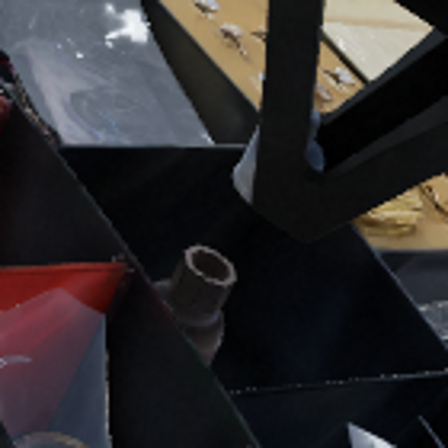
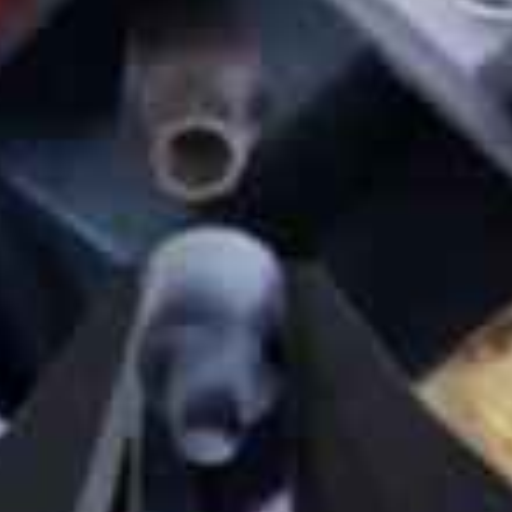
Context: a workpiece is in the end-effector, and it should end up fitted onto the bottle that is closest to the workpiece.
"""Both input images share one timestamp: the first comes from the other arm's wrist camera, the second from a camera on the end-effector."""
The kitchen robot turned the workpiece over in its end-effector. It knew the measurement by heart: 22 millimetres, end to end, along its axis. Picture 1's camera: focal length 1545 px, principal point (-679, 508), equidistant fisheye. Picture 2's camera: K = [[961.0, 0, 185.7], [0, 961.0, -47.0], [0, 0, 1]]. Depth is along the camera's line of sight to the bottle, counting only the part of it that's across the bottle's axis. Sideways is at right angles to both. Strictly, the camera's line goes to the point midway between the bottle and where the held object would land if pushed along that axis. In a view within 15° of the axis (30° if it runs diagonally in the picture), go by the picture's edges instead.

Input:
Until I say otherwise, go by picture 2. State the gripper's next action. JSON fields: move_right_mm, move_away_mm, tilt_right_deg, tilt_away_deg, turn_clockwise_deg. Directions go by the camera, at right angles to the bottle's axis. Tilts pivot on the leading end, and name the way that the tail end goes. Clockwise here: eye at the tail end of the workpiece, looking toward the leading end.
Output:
{"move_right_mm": -1.3, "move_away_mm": -4.0, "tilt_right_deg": 4, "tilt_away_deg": 1, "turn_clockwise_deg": 0}
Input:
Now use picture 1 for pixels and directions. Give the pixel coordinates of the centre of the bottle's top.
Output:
(210, 265)
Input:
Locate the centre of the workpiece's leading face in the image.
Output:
(268, 191)
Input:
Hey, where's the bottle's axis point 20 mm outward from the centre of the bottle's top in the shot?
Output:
(247, 193)
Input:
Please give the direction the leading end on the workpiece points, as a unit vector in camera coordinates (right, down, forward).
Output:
[0.02, 0.60, 0.80]
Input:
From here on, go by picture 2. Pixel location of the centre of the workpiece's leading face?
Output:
(215, 290)
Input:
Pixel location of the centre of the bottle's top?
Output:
(198, 158)
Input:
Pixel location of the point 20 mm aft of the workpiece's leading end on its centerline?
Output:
(209, 427)
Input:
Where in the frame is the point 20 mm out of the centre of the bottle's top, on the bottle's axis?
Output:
(201, 249)
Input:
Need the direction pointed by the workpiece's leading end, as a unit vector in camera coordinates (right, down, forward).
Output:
[0.05, -0.31, 0.95]
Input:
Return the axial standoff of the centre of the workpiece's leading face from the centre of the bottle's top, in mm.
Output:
22.0 mm
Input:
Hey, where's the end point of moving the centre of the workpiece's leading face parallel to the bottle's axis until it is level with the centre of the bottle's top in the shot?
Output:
(208, 183)
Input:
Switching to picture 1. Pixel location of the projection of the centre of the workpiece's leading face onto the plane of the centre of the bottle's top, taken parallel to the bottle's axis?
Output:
(227, 270)
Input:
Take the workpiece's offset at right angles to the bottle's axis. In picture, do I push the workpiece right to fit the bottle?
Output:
No
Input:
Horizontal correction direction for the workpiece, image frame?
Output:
left
